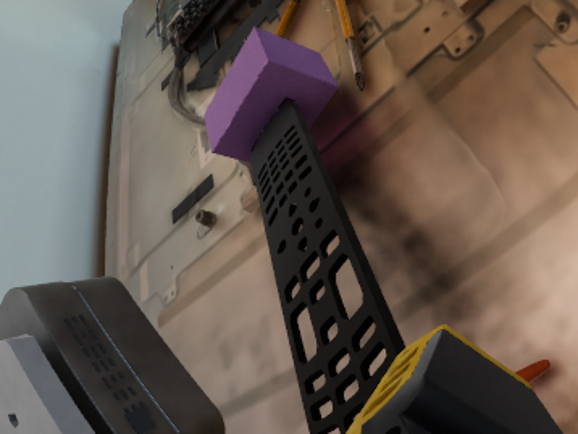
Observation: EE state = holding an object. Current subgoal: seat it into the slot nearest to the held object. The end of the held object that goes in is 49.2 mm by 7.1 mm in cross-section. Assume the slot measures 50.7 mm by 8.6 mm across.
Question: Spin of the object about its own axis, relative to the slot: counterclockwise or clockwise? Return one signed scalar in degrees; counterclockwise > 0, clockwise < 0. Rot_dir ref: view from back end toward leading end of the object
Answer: -5

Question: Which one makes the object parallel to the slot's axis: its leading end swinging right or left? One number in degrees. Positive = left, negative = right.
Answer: 1

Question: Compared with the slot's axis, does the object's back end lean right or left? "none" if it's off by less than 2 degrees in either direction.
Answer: none

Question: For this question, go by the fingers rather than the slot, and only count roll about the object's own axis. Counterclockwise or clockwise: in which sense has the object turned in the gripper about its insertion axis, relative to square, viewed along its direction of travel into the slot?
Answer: Counterclockwise

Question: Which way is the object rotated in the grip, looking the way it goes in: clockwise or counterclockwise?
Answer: counterclockwise

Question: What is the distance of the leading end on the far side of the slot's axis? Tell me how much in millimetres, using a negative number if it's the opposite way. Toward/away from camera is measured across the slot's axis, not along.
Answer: -1.5

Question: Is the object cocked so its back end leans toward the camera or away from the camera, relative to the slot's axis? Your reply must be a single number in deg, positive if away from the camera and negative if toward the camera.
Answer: -14
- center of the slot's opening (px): (271, 126)
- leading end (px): (271, 127)
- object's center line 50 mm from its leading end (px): (282, 163)
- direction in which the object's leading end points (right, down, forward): [-0.16, -0.44, 0.88]
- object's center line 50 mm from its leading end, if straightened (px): (289, 178)
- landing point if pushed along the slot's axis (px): (270, 125)
